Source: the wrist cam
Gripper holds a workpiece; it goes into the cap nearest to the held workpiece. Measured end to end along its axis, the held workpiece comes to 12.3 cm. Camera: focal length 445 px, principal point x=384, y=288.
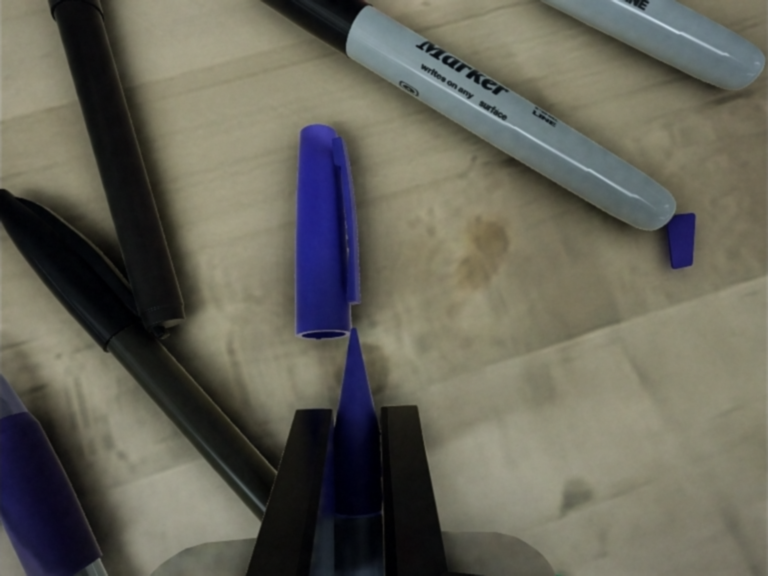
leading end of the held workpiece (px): x=353, y=327
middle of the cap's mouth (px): x=323, y=335
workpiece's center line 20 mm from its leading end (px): x=356, y=437
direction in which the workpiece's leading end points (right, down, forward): [-0.05, -0.97, 0.25]
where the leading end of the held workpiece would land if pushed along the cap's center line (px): x=353, y=325
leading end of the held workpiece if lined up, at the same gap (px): x=323, y=336
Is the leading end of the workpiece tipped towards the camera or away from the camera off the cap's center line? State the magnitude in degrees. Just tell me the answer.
0°
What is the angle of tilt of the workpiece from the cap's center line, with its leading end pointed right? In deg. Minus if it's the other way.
1
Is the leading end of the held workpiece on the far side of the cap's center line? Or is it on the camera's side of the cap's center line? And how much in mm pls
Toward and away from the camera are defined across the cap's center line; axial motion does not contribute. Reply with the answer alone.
9.5 mm to the camera's side
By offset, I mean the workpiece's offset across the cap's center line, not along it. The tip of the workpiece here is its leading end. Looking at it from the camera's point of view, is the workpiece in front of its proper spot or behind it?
front
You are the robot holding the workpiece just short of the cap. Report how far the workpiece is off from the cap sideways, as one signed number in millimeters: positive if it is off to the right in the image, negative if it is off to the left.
+6.0 mm
